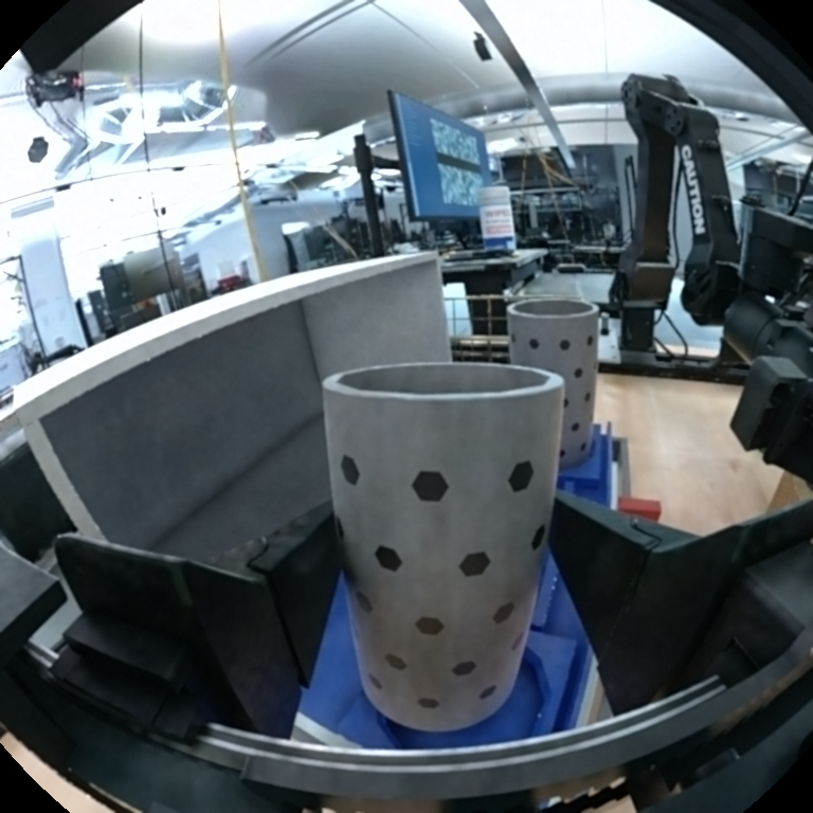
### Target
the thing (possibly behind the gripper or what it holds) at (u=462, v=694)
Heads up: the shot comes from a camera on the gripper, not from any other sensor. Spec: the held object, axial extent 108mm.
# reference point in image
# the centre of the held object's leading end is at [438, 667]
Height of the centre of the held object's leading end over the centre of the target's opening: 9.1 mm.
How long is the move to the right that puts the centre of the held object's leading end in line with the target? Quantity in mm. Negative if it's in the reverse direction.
7.1
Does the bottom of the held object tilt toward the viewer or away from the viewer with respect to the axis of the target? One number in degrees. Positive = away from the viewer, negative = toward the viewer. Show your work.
Bottom at [438, 667]
50 mm back along its center line: [442, 570]
If it were straight, that would be at [422, 599]
The difference has a component of 28.5 px away from the viewer
At about 2.7 px/mm, that's 28.5 / 2.7 = 10.6 mm
Its back end leans asin(10.6 / 50) = 12° that way, so its bottom points toward the viewer
Answer: -12
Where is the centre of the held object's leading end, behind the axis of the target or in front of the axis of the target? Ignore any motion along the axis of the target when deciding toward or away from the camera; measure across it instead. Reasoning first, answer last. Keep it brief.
Bottom at [438, 667], target at [462, 694]
Gap along the axis ≈ 9.1 mm
Pushed straight in, it lands at [440, 675]
Its miss has a component of 22.1 px away from the viewer
Scale that way ≈ 2.2 px/mm
Offset = 22.1 / 2.2 = 10.0 mm
Answer: Behind
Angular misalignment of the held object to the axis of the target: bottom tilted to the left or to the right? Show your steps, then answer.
Bottom at [438, 667]
50 mm back along its center line: [442, 570]
If it were straight, that would be at [422, 599]
The difference has a component of 24.4 px to the right
At about 3.5 px/mm, that's 24.4 / 3.5 = 7.0 mm
Its back end leans asin(7.0 / 50) = 8° that way, so its bottom points to the left
Answer: Left
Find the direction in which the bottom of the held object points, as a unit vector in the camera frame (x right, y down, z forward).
[0.03, 0.98, 0.22]
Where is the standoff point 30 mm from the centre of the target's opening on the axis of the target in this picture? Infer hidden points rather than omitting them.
[459, 666]
